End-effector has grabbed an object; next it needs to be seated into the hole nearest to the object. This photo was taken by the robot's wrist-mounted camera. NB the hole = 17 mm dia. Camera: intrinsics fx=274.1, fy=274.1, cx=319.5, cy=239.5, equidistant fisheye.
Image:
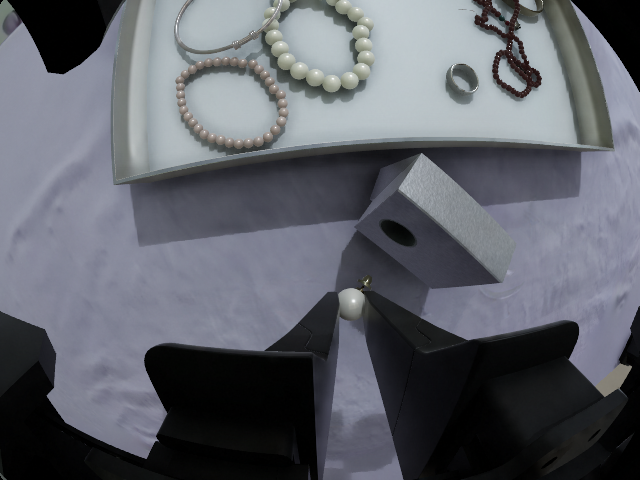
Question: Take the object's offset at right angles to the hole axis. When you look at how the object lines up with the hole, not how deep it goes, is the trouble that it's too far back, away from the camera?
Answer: Yes
